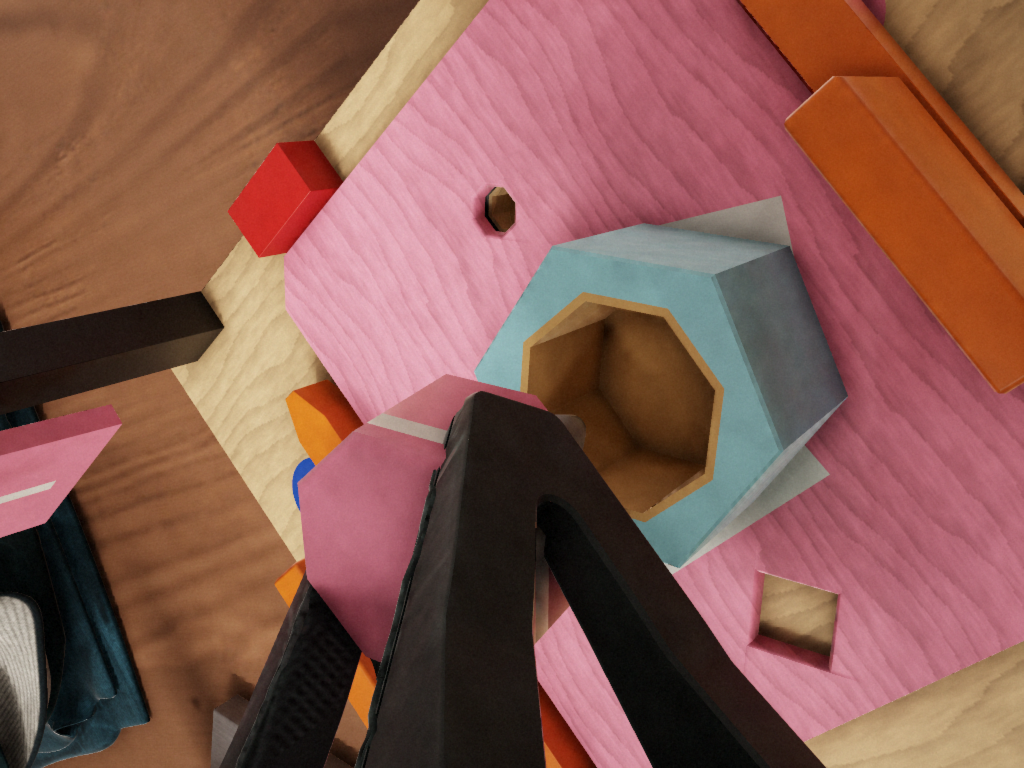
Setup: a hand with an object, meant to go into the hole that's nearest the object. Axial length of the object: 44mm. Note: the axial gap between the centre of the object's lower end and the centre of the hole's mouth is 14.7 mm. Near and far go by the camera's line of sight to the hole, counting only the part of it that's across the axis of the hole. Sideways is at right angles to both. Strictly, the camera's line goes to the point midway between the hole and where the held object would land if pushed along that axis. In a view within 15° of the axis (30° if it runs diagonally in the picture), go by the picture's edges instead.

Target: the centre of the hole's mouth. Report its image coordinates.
(614,408)
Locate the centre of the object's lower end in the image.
(574,426)
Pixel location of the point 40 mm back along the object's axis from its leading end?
(418,555)
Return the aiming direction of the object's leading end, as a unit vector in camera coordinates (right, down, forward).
[0.51, -0.35, 0.78]
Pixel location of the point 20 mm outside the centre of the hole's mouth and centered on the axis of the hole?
(550,442)
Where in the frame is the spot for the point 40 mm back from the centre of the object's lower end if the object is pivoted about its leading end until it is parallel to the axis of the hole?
(407,516)
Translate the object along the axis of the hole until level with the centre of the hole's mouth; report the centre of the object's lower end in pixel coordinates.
(620,402)
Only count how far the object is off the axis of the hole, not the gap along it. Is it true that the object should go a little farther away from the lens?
Yes
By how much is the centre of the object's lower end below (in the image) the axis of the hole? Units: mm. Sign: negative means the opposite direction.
-0.4
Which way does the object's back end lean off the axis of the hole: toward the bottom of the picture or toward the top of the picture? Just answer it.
down
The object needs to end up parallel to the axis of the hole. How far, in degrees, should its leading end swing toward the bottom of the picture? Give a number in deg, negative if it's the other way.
+7
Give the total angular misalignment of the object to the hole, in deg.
7°
